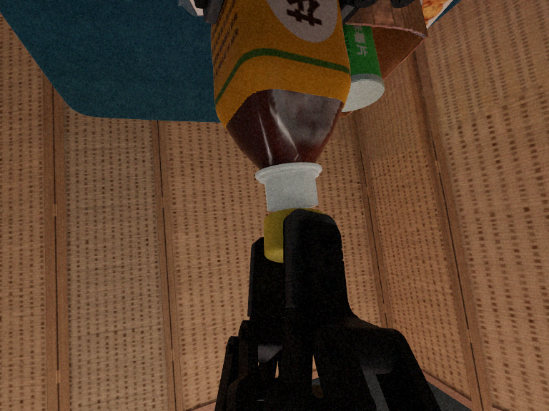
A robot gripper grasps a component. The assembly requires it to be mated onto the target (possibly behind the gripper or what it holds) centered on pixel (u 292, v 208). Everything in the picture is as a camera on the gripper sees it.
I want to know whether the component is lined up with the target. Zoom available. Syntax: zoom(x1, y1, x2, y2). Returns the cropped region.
zoom(240, 170, 340, 270)
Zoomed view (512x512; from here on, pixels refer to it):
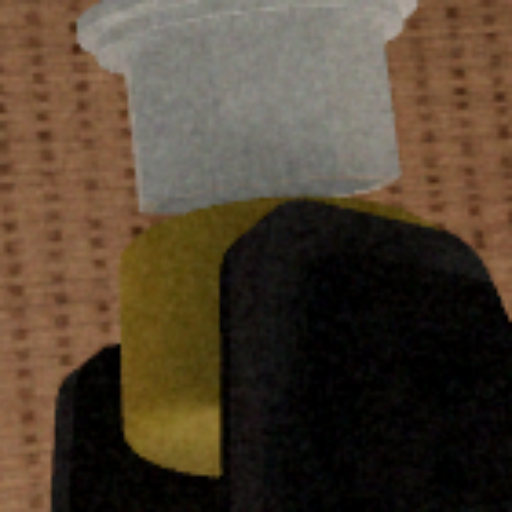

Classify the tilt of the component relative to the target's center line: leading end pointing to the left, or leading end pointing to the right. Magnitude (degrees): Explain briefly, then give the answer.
Leading end at (282, 261)
10 mm back along its center line: (288, 363)
If it were straight, that would be at (294, 367)
The difference has a component of 5.5 px to the left
At about 10.81 px/mm, that's 5.5 / 10.81 = 0.5 mm
Its rear end leans asin(0.5 / 10) = 3° that way, so its leading end points to the right
Final answer: right, 3°

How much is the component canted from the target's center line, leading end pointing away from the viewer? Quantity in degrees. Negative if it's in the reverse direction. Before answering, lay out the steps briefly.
If it were straight, the component would be seen about 87° from end-on
It's seen about 69° from end-on
Its rear end leans 87 - 69 = 18° toward the viewer, so its leading end points away from the viewer
Final answer: 18

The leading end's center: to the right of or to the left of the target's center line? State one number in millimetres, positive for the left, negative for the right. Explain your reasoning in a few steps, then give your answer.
Leading end at (282, 261), target at (267, 196)
Gap along the axis ≈ 6.3 mm
Pushed straight on, it lands at (274, 195)
Its miss has a component of 7.3 px to the right
Scale that way ≈ 10.54 px/mm
Offset = 7.3 / 10.54 = 0.7 mm
Final answer: -0.7
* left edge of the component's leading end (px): (119, 272)
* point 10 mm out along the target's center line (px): (279, 300)
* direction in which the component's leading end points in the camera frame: [-0.03, -0.91, 0.42]
